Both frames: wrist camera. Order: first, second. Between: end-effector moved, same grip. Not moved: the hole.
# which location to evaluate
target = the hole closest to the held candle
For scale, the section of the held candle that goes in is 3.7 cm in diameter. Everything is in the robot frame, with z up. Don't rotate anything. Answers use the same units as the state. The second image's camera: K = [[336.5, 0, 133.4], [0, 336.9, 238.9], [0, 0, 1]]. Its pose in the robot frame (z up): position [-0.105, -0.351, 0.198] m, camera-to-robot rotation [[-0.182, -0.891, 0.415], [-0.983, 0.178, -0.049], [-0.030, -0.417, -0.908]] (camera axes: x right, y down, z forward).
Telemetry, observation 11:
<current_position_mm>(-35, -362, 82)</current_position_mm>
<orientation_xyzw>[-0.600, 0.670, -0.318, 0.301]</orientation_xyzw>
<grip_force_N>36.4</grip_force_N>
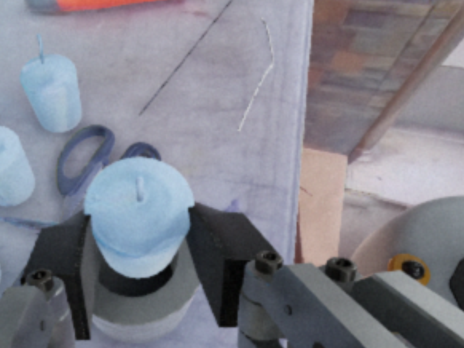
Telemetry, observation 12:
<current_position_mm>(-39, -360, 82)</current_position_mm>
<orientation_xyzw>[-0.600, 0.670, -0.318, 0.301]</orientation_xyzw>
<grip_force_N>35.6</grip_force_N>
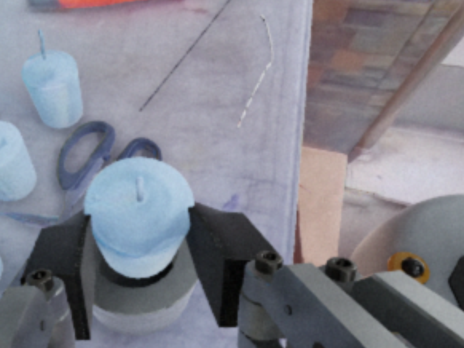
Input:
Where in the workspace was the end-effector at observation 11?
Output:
(-35, -362, 82)

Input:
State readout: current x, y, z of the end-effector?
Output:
(-39, -360, 82)
